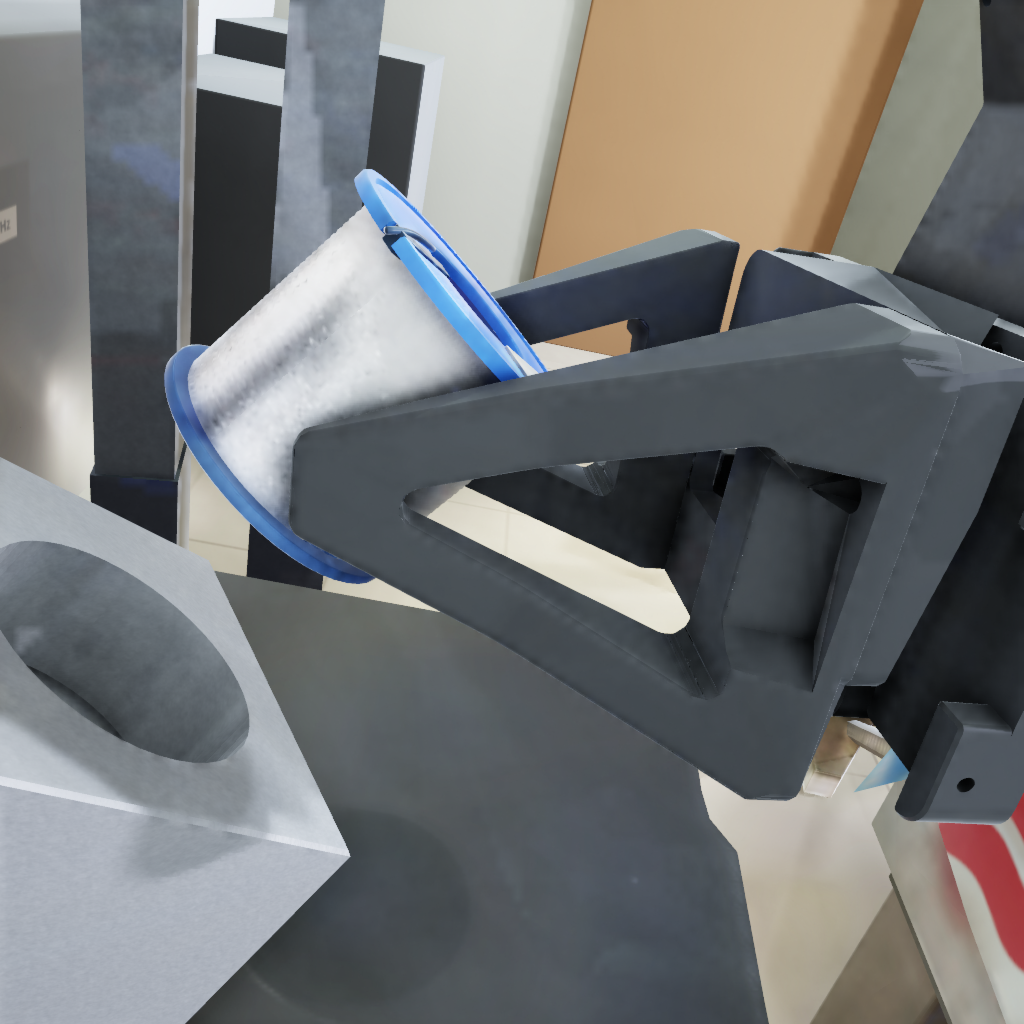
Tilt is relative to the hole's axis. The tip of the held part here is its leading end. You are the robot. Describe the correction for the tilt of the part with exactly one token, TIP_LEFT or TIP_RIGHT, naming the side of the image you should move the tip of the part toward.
TIP_RIGHT
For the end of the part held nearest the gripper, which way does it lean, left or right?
right
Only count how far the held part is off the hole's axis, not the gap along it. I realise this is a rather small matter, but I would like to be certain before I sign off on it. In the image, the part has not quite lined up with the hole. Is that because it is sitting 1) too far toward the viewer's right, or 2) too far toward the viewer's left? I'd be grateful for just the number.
2
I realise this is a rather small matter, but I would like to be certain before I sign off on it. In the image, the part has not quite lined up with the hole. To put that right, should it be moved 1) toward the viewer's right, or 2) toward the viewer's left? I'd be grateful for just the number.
1
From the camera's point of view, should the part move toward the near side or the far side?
Toward the near side.
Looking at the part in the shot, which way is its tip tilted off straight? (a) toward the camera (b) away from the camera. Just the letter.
b
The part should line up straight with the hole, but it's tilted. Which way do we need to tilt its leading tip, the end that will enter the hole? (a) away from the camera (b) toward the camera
b
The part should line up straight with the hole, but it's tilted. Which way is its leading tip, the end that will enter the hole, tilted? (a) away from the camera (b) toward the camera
a
